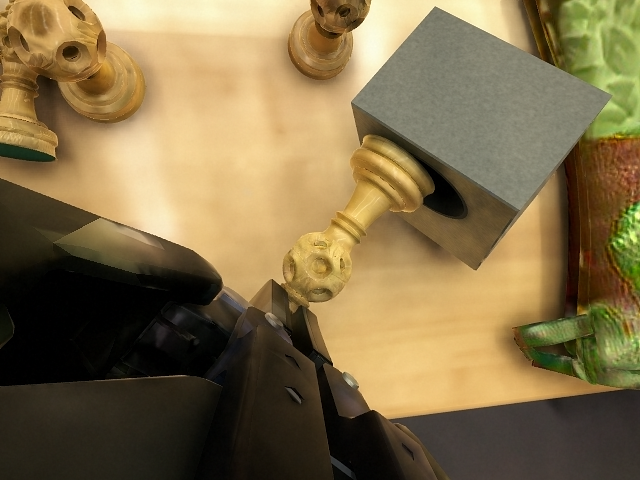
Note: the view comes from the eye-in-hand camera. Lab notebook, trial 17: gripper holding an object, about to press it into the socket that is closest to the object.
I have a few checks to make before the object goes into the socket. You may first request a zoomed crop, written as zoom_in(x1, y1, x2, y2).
zoom_in(190, 40, 470, 320)
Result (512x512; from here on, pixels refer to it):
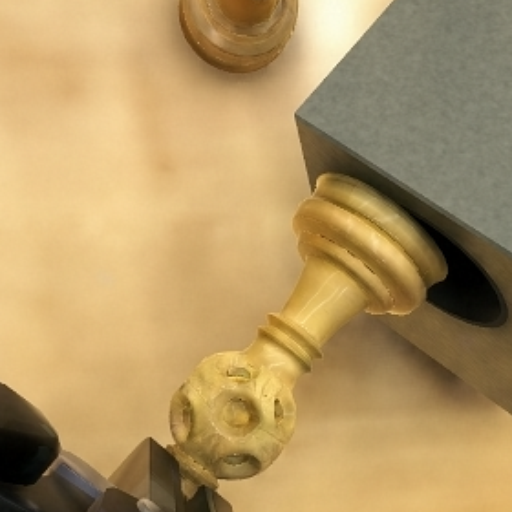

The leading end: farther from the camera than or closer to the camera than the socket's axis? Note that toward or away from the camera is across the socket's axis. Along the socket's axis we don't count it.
Closer

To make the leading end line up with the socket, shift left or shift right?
Right

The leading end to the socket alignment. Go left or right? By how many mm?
Right, 10.0 mm

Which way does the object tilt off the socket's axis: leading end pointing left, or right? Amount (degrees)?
Left, 1 deg

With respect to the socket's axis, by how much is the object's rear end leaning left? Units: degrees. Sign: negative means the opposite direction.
-1
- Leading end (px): (380, 229)
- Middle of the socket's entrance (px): (424, 263)
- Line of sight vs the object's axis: 70 deg
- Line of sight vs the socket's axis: 71 deg

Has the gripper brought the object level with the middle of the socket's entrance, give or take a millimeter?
Yes
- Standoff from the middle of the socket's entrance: 0.9 mm
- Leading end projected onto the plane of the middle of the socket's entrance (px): (383, 225)
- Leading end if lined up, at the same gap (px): (420, 267)
